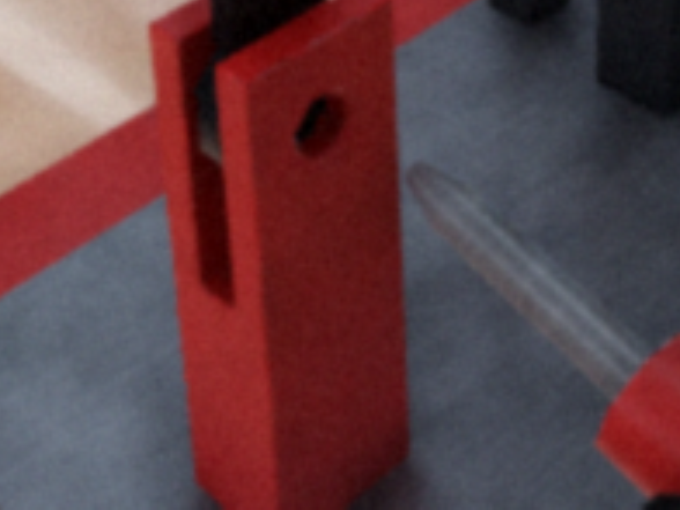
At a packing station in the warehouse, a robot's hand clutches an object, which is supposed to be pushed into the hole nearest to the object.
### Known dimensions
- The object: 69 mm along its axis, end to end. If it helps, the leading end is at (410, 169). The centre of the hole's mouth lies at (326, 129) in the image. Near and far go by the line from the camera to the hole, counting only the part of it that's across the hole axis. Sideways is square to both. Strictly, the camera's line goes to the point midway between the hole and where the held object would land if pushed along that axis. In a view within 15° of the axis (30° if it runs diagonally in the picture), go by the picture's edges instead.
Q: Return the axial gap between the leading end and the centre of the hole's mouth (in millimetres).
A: 8.2 mm

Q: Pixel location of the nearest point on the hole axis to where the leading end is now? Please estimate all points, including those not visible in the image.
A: (380, 163)

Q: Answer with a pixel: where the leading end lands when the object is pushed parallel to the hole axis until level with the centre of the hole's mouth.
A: (357, 135)

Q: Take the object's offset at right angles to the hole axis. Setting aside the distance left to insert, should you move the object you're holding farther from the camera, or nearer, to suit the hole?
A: Nearer

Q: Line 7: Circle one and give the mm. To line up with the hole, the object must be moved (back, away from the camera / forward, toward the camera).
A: Forward, toward the camera, 5.6 mm

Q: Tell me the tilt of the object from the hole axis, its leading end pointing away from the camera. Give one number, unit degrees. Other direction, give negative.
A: -11

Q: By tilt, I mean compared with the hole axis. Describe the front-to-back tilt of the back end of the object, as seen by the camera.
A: Leaning away from the camera

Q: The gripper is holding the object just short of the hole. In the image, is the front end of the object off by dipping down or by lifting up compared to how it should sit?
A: up
